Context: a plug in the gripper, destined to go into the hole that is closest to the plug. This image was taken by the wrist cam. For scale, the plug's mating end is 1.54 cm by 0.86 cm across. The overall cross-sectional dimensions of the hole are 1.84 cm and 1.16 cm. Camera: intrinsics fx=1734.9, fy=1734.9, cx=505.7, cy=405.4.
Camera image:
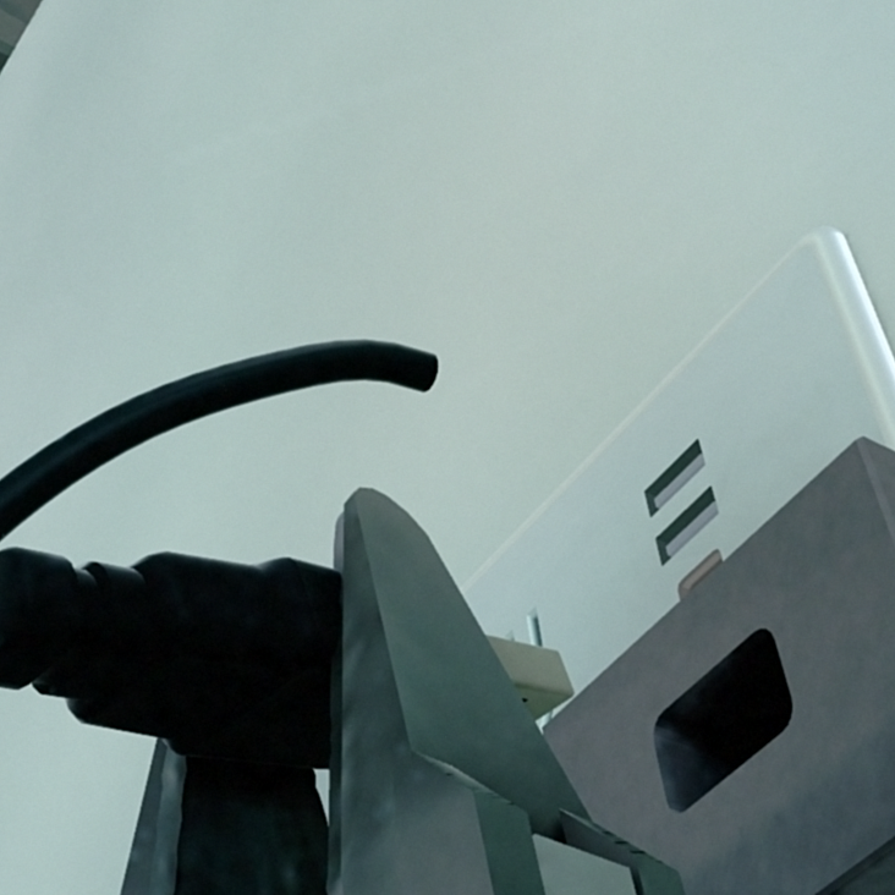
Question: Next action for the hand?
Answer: Swing the plug's back end 4.6° up in the image and 20.5° away from the camera, pivoting on its leading end. Shift the plug 4.5 mm up in the image and 6.7 mm away from the camera. Then guide it straight in.

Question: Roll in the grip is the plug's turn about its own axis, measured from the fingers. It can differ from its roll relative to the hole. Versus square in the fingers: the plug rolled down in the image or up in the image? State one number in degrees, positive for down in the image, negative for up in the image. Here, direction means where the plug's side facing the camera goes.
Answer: 0.2
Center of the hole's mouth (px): (719,721)
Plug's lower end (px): (515,706)
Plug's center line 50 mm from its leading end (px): (33,621)
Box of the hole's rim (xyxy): [649, 619, 797, 822]
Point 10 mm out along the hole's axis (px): (638,693)
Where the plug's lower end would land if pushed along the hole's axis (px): (748,782)
